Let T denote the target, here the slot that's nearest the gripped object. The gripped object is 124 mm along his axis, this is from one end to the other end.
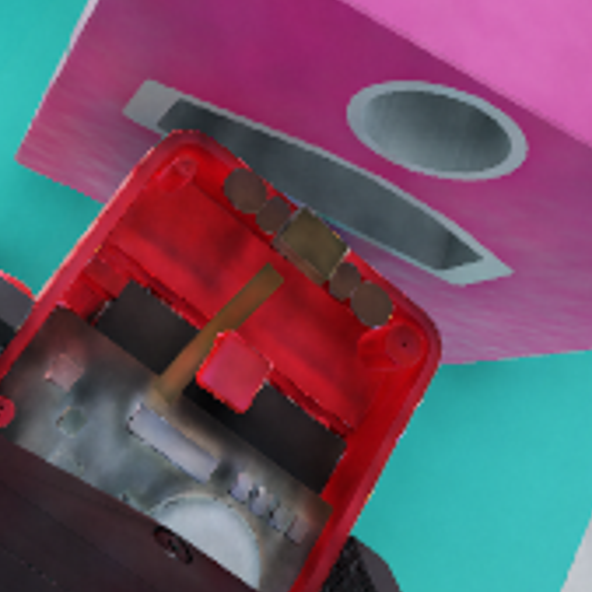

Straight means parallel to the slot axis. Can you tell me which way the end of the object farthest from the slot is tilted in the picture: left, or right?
Left
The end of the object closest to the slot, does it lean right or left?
It leans right.
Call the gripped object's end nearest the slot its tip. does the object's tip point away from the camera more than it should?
yes
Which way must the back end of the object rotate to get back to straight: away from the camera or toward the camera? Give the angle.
Away from the camera, 7°
